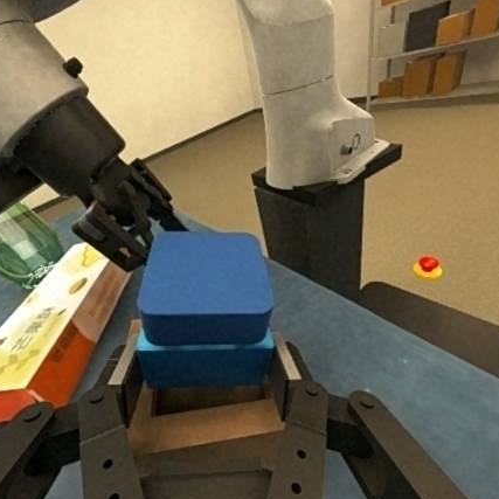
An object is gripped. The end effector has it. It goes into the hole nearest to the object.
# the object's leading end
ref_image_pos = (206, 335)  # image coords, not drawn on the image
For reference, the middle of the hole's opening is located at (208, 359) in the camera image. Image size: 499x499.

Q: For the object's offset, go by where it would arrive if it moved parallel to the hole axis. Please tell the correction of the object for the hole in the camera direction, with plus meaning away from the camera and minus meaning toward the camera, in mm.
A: -6.7 mm
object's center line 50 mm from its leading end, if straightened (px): (205, 263)
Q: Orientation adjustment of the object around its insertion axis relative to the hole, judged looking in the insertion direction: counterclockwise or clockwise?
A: counterclockwise
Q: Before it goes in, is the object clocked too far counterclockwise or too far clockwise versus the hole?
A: clockwise
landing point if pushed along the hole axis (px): (206, 352)
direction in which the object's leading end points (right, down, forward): [-0.05, 0.78, 0.62]
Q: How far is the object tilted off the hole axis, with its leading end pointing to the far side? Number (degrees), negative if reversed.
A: 17
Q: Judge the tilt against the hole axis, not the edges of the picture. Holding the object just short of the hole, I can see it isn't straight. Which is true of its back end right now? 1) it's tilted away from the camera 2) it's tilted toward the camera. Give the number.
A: 2
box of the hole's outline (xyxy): [150, 322, 277, 417]
